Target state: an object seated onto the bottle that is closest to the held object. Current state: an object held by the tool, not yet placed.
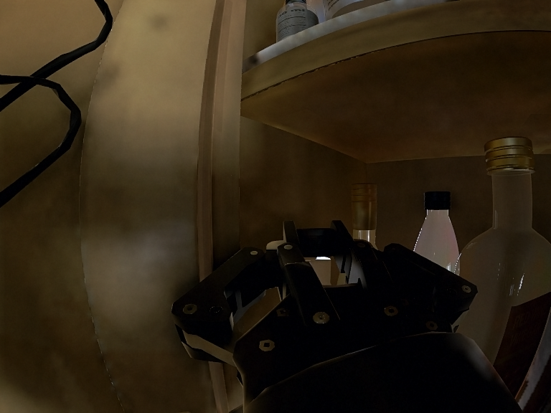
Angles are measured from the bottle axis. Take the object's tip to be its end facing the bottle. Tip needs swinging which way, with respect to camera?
Away from the camera.

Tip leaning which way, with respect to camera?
Toward the camera.
